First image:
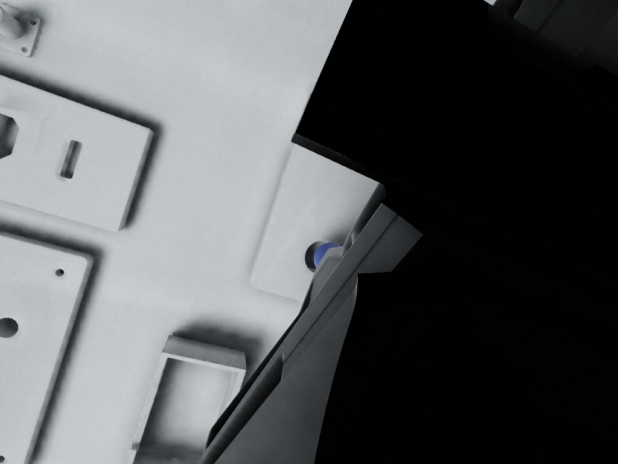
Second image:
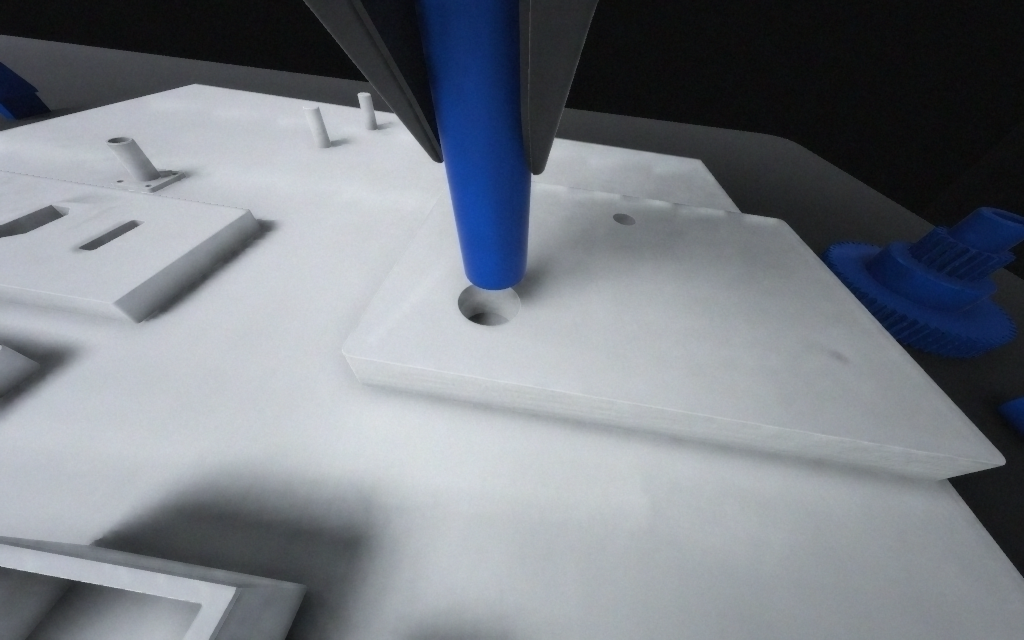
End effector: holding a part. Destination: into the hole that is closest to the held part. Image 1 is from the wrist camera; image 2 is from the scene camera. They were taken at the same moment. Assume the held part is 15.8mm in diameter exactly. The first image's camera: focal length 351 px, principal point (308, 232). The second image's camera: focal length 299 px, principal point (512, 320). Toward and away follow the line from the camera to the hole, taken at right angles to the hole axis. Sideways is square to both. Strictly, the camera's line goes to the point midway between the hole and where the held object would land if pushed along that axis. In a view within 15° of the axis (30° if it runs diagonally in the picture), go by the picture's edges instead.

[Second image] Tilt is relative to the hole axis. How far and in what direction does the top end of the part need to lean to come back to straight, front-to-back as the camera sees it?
6° away from the camera
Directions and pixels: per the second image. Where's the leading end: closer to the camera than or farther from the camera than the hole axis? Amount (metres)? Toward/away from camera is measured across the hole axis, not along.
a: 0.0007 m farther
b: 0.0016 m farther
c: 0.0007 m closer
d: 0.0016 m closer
b
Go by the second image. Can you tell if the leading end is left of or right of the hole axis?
right
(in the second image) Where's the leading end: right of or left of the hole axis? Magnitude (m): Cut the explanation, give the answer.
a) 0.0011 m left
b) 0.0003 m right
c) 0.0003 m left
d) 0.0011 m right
d
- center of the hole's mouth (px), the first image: (321, 257)
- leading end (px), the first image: (329, 258)
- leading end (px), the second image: (495, 268)
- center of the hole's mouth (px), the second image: (489, 301)
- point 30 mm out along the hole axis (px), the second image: (495, 197)
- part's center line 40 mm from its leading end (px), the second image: (482, 70)
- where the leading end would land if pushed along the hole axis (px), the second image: (493, 298)
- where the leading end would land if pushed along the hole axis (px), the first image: (323, 254)
